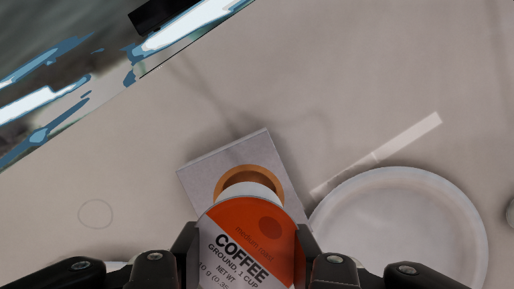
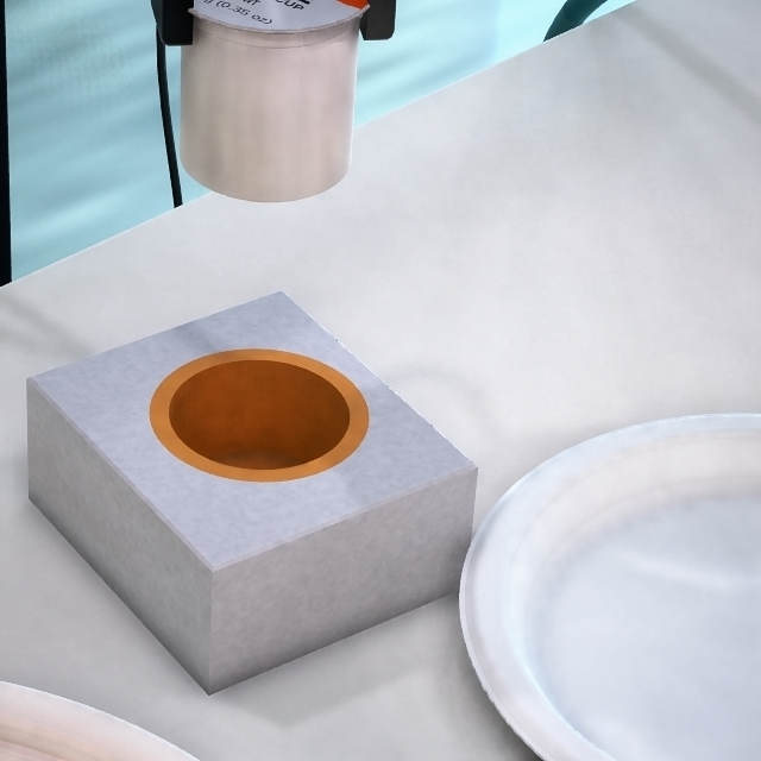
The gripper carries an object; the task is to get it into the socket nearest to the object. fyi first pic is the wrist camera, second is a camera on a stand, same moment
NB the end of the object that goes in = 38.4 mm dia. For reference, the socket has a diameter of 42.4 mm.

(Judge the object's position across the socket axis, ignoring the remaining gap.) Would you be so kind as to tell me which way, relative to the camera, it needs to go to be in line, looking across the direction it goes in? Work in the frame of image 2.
Toward the camera
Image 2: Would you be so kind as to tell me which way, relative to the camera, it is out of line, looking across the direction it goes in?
Away from the camera
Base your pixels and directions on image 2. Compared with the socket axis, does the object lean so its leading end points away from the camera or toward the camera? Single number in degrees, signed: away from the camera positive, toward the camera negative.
-1
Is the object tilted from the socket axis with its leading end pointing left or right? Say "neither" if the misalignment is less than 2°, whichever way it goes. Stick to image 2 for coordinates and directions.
neither
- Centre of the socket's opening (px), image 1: (248, 199)
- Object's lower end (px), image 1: (247, 216)
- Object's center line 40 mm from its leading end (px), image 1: (246, 247)
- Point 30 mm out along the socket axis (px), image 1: (248, 212)
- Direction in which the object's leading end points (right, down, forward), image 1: [-0.01, -0.09, 1.00]
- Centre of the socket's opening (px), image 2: (259, 413)
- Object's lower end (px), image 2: (265, 160)
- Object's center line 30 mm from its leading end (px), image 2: (270, 41)
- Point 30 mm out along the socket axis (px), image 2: (263, 308)
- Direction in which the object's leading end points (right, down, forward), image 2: [-0.06, 0.81, 0.58]
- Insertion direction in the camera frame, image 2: [-0.06, 0.80, 0.59]
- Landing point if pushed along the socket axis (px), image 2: (255, 391)
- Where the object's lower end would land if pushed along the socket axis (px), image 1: (249, 187)
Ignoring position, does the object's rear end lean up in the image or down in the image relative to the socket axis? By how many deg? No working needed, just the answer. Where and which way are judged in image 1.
Up, 1°
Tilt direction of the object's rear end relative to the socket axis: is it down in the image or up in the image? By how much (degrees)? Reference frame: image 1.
Up, 1°
